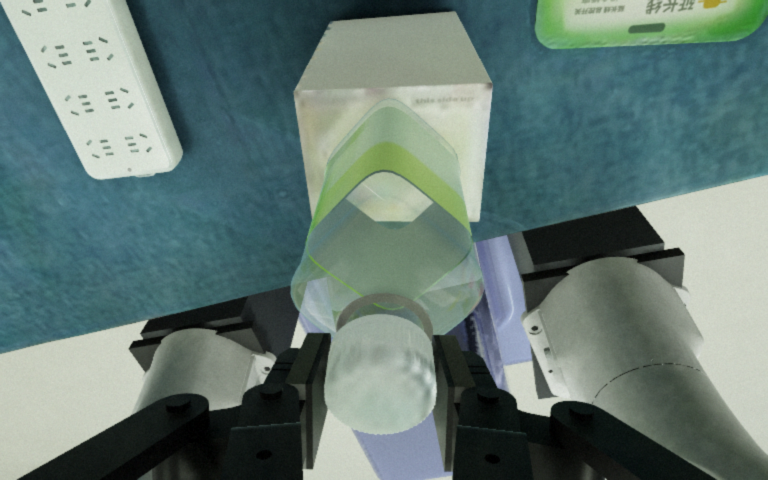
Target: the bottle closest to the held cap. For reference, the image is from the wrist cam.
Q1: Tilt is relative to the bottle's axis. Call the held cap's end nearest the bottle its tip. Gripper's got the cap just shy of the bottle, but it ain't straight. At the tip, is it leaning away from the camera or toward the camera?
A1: Away
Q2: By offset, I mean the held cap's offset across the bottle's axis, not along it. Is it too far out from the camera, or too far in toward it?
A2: Too far in toward the camera, 1.8 mm.
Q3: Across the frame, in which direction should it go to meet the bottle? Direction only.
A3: right
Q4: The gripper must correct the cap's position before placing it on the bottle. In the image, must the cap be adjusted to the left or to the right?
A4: To the right
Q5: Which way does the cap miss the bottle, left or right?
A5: left
